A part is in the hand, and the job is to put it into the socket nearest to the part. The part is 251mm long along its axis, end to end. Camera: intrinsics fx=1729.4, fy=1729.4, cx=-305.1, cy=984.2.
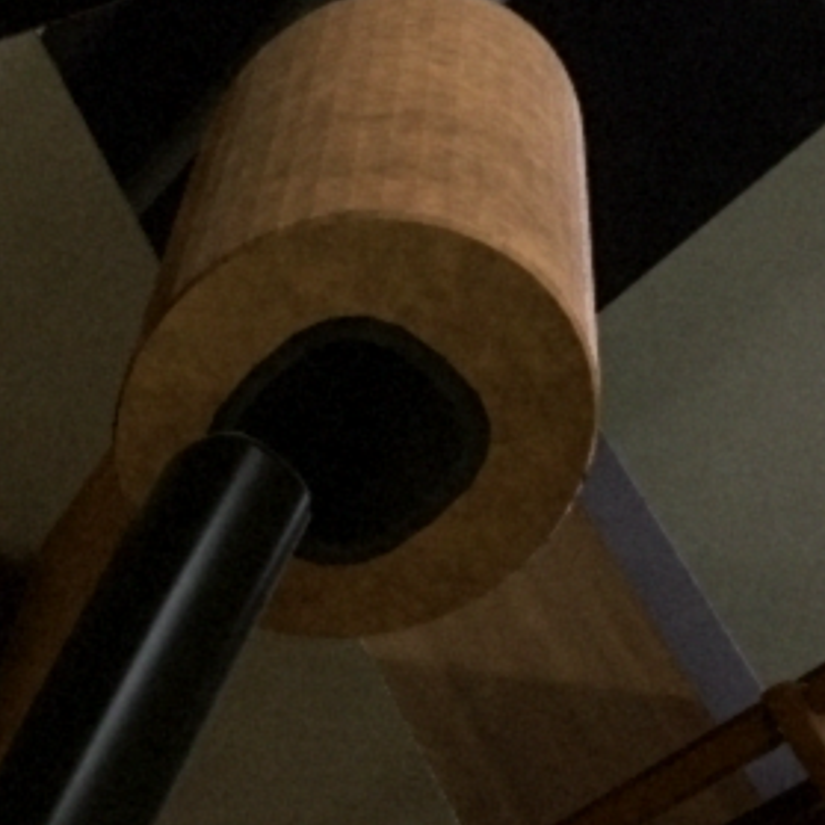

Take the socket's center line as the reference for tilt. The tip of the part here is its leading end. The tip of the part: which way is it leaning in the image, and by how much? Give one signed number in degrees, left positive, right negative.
-13.0°

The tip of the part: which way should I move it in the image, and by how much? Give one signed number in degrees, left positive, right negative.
13.0°

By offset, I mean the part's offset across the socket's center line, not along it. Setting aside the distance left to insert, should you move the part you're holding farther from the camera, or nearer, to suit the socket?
Farther

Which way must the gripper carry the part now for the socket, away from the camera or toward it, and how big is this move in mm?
Away from the camera, 7.1 mm.

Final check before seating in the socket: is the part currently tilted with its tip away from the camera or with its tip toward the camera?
It is tilted with its tip 17.6° toward the camera.

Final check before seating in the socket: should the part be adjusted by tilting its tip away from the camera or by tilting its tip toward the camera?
It should be adjusted by tilting its tip 17.6° away from the camera.

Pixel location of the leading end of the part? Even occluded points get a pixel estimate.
(241, 479)

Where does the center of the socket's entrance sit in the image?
(342, 447)

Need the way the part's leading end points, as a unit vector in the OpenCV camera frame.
[0.48, -0.81, 0.34]

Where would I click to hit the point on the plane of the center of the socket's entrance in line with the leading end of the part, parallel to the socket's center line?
(273, 331)

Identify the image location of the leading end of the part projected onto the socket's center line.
(320, 603)
